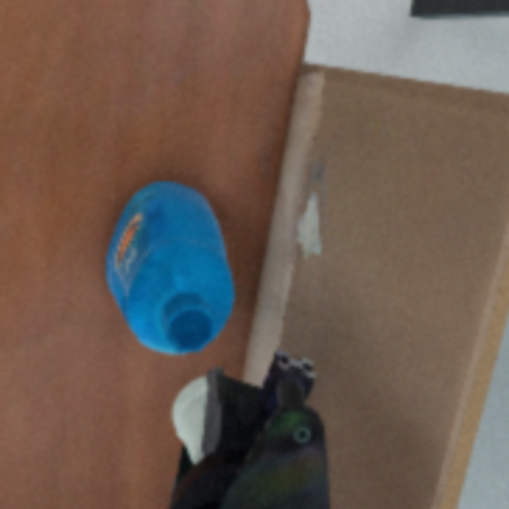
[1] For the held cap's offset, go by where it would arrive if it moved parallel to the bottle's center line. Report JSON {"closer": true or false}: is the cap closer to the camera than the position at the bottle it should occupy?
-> {"closer": false}
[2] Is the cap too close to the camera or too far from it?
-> Too far
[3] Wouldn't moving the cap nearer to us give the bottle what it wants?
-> Yes
